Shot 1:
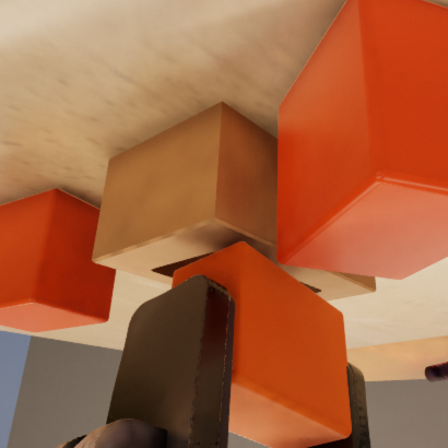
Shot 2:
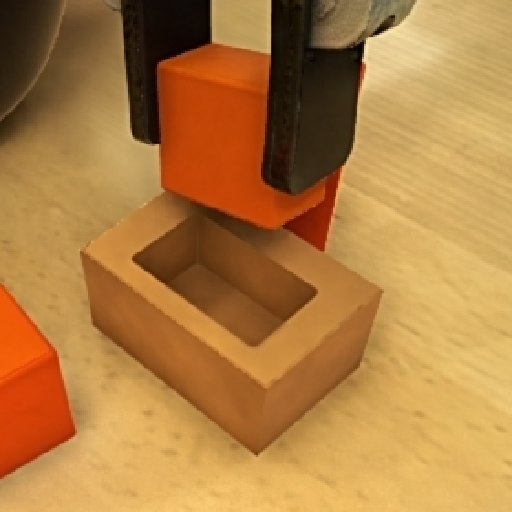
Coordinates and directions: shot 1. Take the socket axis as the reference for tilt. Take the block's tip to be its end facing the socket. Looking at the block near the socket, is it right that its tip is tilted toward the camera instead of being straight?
No
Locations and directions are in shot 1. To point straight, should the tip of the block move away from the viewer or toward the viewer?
toward
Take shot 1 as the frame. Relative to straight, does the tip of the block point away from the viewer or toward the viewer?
away
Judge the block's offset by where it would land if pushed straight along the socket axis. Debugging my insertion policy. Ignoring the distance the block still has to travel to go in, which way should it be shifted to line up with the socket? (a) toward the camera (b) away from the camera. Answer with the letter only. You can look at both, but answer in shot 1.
b
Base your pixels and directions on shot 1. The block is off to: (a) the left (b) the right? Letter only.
b
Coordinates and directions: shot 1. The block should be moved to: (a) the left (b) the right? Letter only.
a
